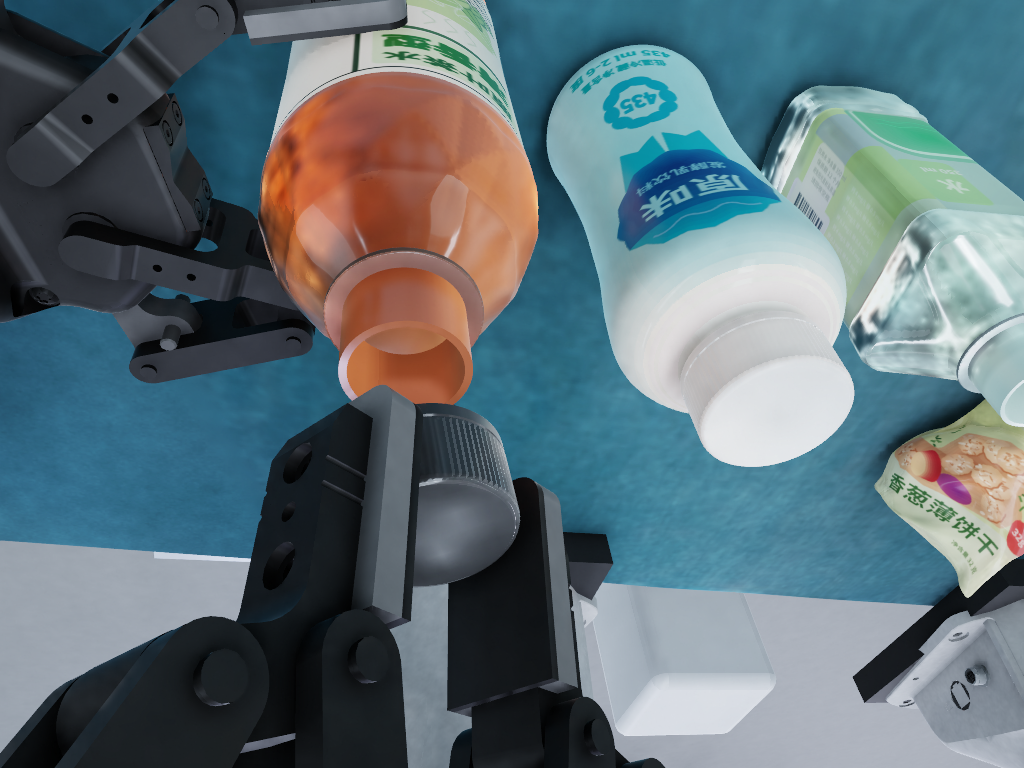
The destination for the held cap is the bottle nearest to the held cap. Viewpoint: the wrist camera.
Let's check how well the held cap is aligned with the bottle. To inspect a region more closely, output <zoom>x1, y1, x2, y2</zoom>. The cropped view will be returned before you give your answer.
<zoom>250, 230, 610, 590</zoom>
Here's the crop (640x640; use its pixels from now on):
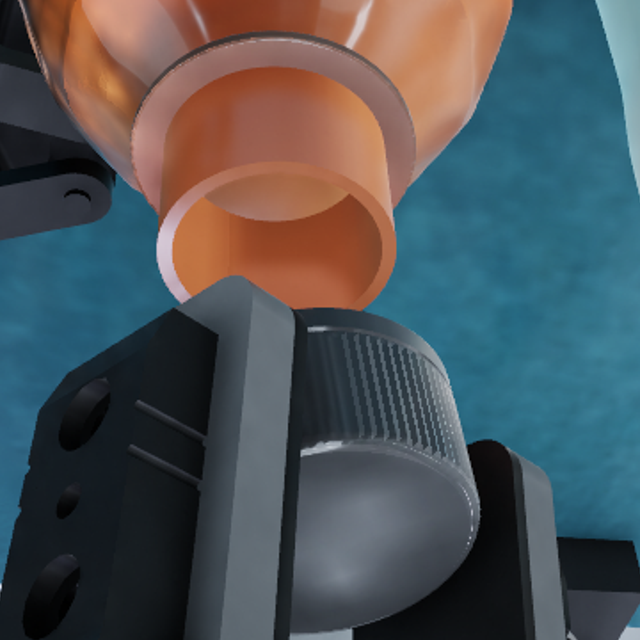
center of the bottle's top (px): (278, 254)
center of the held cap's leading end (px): (306, 413)
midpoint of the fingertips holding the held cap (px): (332, 466)
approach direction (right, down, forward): [-0.12, -0.69, 0.72]
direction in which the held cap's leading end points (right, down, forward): [-0.20, -0.66, 0.72]
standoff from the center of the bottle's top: 14.6 mm
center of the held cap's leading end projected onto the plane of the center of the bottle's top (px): (301, 312)
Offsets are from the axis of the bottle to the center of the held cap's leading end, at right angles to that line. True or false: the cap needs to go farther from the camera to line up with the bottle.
False
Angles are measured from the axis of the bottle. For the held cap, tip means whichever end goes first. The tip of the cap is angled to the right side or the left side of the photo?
It is angled to the left side.
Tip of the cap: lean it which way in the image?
Right
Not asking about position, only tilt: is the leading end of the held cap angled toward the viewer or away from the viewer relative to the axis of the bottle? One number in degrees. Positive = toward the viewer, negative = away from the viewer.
-1
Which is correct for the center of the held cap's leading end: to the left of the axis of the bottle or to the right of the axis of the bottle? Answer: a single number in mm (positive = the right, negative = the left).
2.3
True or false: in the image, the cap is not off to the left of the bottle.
True
